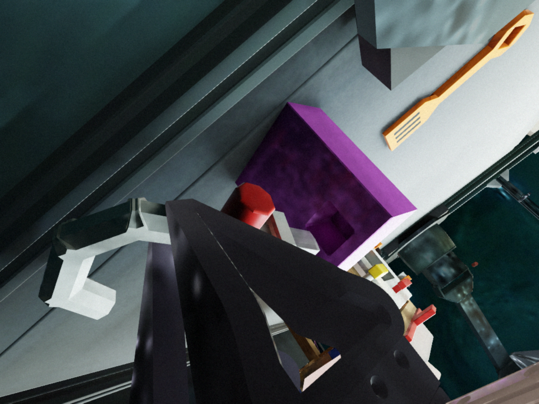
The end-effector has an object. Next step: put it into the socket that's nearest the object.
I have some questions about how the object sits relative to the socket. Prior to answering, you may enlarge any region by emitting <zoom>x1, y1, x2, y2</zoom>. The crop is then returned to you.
<zoom>260, 180, 400, 320</zoom>
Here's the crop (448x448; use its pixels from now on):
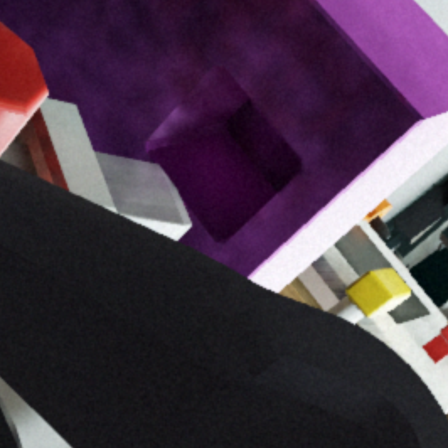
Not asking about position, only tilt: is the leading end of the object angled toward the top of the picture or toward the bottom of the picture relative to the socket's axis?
down
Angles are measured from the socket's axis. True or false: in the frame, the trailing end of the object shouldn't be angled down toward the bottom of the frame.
False
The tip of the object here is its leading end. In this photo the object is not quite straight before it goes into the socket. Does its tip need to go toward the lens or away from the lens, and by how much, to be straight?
Away from the lens, 9°
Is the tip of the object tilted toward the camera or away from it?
toward
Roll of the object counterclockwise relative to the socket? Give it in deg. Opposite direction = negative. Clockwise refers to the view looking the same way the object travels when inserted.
0
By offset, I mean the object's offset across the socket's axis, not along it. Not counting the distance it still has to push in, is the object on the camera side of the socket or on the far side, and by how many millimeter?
On the camera side, 3 mm.
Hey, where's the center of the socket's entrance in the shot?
[219, 155]
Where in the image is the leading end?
[171, 220]
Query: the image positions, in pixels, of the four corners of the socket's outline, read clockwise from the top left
[218, 60], [306, 165], [220, 248], [141, 145]
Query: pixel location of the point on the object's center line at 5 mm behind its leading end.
[142, 215]
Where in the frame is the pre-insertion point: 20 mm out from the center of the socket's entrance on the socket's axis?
[139, 177]
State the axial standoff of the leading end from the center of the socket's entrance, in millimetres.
20
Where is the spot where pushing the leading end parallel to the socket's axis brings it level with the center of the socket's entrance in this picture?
[251, 192]
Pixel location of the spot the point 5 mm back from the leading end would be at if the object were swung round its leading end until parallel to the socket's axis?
[149, 227]
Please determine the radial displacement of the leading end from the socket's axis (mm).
7
